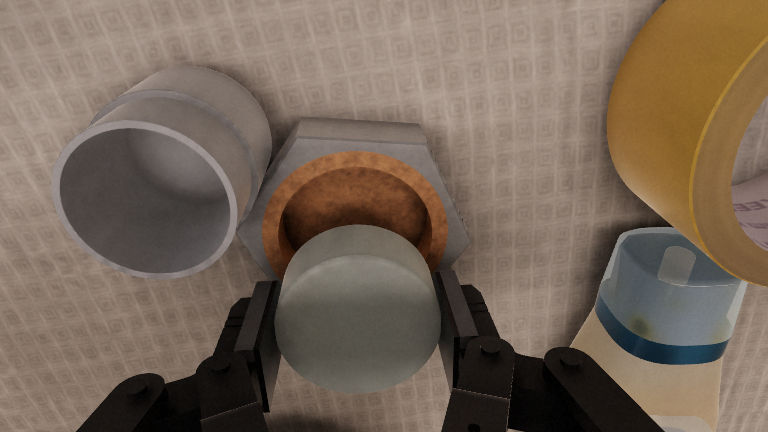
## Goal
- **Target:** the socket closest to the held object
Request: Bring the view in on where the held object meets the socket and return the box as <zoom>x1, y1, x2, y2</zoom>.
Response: <zoom>210, 80, 520, 390</zoom>
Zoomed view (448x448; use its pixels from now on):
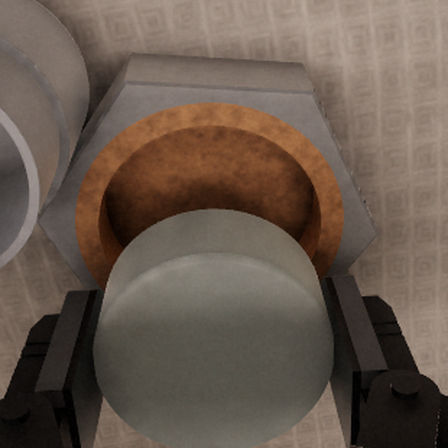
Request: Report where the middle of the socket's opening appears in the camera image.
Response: [211, 228]
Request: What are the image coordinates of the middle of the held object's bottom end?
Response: [213, 305]
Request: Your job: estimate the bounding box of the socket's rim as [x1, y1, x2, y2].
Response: [98, 125, 320, 317]
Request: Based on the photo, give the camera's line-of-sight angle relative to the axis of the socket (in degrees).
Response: 31°
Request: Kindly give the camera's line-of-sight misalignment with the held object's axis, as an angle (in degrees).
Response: 33°
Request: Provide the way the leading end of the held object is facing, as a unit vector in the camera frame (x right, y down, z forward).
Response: [-0.06, -0.41, 0.91]
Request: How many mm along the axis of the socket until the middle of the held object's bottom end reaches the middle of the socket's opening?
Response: 8.3 mm
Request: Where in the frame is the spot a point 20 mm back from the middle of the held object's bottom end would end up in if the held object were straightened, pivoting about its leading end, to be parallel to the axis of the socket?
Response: [215, 361]
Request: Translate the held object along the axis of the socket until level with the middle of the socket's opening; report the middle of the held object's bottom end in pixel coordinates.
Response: [213, 285]
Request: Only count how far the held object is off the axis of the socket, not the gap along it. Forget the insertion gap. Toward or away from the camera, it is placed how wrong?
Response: Too far away from the camera
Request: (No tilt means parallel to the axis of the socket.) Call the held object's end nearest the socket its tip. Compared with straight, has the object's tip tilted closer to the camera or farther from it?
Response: Farther from the camera.
